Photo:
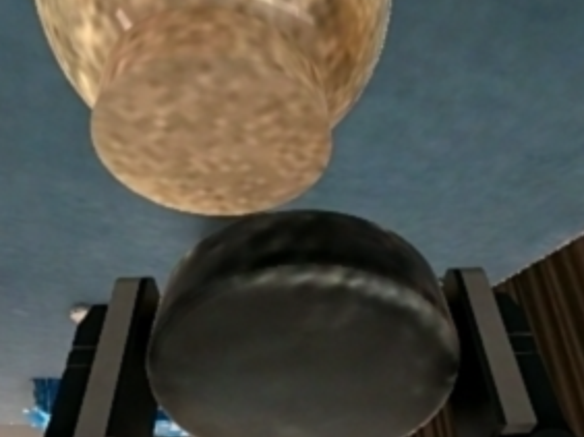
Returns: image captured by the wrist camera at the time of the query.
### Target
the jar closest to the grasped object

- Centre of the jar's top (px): [215, 150]
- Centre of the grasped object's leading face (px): [302, 328]
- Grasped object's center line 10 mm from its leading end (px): [303, 361]
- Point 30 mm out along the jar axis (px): [212, 265]
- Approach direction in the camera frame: [-0.05, -0.90, 0.43]
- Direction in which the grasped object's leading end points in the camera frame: [-0.04, -0.65, 0.76]
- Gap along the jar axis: 38.4 mm
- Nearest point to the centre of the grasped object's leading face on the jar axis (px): [211, 302]
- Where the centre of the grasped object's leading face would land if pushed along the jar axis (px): [295, 191]
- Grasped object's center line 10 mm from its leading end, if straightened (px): [304, 370]

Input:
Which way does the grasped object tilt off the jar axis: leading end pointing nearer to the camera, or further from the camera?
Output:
Further

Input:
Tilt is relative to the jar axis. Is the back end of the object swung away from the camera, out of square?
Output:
No

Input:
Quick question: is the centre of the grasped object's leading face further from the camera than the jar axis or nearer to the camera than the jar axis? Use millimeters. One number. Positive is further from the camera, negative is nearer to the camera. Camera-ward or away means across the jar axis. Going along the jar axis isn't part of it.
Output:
+15.7
